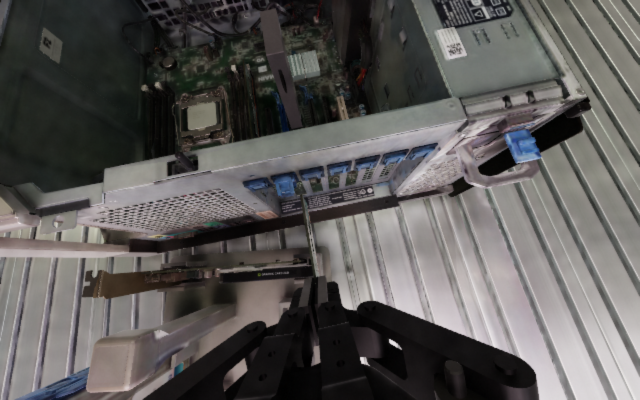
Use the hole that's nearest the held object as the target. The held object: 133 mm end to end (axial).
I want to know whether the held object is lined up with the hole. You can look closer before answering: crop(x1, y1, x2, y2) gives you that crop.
crop(120, 10, 510, 400)
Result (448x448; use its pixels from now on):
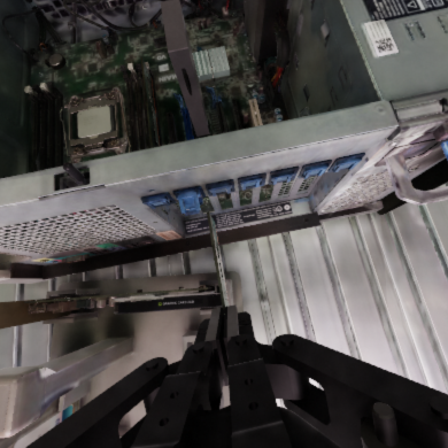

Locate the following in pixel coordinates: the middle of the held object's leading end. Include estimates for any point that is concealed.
(211, 218)

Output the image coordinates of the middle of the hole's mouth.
(187, 82)

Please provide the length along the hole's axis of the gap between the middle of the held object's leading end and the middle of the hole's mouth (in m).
0.134

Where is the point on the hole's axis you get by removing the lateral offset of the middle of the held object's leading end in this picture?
(212, 225)

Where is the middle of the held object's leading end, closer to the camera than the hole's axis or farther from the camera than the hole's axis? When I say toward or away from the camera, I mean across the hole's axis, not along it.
Closer

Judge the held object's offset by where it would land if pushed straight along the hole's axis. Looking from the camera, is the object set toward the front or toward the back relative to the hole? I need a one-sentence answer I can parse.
It is set toward the front.

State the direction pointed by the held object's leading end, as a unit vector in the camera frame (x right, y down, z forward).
[-0.18, -0.95, 0.24]

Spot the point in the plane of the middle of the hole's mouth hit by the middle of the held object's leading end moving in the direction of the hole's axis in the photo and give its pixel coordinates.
(184, 64)

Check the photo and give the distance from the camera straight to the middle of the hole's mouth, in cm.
25.9 cm

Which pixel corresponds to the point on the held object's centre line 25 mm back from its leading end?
(217, 254)

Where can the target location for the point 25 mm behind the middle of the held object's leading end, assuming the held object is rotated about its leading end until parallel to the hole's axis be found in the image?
(217, 254)

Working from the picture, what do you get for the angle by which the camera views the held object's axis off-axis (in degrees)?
75.2
